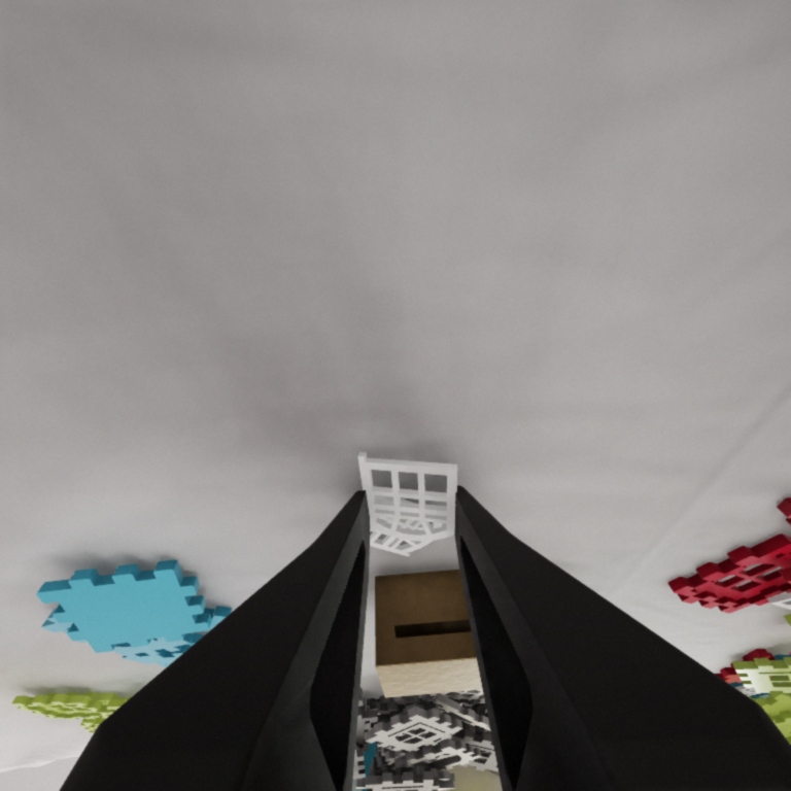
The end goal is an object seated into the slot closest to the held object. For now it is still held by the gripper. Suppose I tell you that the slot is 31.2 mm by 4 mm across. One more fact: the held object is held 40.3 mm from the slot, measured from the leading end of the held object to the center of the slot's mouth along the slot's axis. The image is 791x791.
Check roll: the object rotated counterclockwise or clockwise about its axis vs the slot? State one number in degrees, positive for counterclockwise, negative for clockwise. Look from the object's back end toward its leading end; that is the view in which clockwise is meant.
-13
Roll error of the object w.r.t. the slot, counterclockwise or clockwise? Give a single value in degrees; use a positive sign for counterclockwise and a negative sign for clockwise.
-13
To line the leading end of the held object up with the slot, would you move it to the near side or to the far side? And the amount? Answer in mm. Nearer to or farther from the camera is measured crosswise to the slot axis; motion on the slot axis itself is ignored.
near side, 13 mm
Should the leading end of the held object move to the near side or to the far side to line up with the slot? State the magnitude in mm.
near side, 13 mm
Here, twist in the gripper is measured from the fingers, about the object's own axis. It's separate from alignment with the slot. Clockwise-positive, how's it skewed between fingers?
+11°
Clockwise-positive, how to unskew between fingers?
-11°
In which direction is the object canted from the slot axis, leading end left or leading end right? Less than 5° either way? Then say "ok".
ok
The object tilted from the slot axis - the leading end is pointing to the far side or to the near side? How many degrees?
near side, 9°
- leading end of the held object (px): (411, 538)
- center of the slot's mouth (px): (435, 628)
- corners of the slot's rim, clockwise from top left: (394, 625), (475, 618), (477, 631), (394, 638)
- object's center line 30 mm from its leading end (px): (407, 469)
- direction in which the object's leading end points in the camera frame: [0.07, 0.88, 0.47]
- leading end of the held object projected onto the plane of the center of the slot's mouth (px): (415, 591)
